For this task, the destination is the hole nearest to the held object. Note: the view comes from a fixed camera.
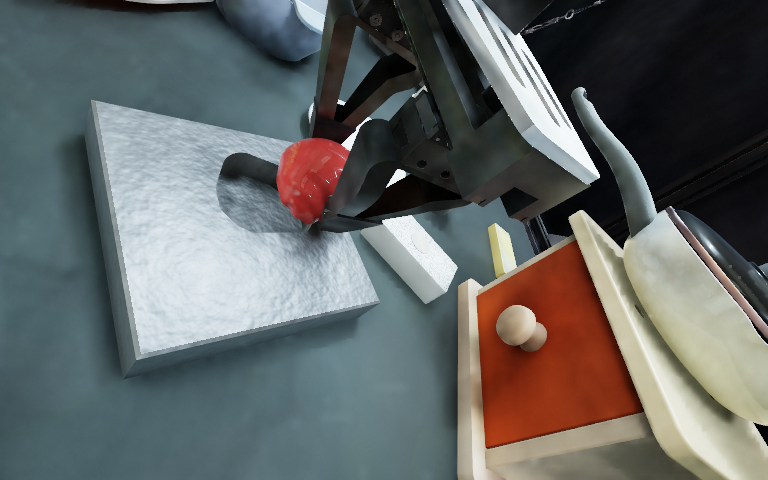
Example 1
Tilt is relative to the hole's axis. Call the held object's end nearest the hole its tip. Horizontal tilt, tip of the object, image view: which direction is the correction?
Right
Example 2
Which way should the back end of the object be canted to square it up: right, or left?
It should be canted left.
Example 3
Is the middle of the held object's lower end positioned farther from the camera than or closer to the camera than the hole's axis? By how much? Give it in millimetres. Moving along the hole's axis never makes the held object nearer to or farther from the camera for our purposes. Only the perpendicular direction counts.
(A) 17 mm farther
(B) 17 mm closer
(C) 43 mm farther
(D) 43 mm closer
A
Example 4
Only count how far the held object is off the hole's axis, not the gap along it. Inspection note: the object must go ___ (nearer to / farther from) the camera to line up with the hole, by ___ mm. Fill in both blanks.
Nearer to, 17 mm
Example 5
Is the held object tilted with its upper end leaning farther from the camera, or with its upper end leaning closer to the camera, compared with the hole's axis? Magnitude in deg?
Closer, 1°
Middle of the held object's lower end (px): [316, 191]
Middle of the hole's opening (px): [268, 195]
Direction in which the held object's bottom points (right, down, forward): [-0.70, 0.45, 0.56]
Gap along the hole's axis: 8 mm
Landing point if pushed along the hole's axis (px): [308, 200]
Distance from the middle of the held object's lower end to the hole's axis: 25 mm
